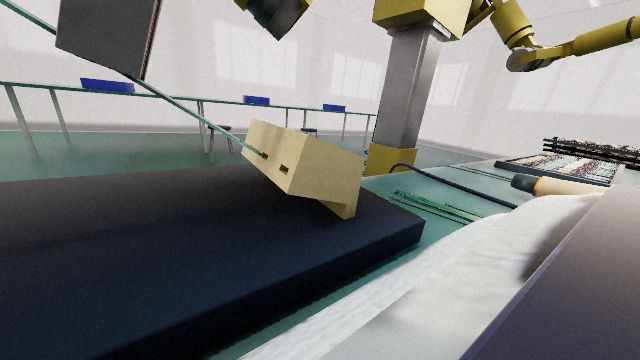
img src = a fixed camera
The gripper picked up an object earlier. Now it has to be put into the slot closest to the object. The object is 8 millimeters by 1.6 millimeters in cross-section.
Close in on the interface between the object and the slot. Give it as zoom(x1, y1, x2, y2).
zoom(190, 90, 290, 190)
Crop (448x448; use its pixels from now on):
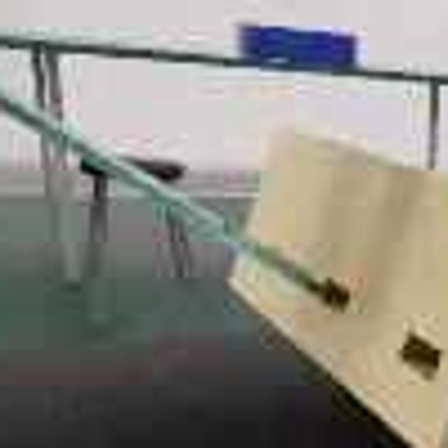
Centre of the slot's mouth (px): (334, 297)
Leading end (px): (315, 285)
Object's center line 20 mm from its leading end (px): (194, 213)
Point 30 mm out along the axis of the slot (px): (123, 238)
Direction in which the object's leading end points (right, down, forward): [0.65, 0.42, 0.63]
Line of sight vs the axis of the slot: 67°
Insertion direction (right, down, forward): [0.76, 0.19, 0.63]
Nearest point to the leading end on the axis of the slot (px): (317, 292)
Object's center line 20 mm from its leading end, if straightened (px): (179, 247)
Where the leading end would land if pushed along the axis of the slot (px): (332, 290)

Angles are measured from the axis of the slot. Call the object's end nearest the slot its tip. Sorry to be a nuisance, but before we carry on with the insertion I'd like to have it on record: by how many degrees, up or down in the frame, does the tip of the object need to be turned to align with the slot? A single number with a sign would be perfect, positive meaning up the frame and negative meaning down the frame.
+15°

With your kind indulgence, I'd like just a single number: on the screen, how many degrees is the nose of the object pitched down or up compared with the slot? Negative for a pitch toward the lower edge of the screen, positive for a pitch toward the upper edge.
-15°

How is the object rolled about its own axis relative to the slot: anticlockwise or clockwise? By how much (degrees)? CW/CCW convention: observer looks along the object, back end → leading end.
Can't tell exactly from this view: probably between 28° clockwise and 12° anticlockwise. A closer look or another angle would help.
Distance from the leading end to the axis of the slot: 1.7 mm
